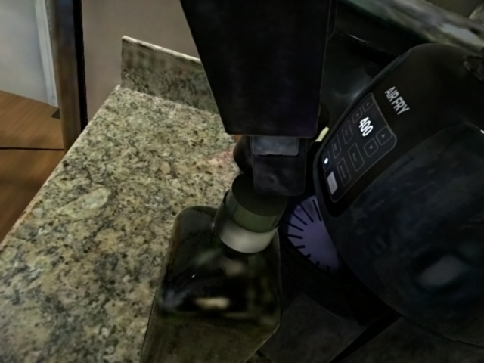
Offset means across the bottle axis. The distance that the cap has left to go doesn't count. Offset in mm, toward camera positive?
-16.3 mm
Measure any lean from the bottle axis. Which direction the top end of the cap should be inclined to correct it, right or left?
It should be inclined to the left.
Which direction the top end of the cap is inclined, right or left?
It is inclined to the right.
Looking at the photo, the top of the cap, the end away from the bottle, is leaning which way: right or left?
right
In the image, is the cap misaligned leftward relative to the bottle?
Yes
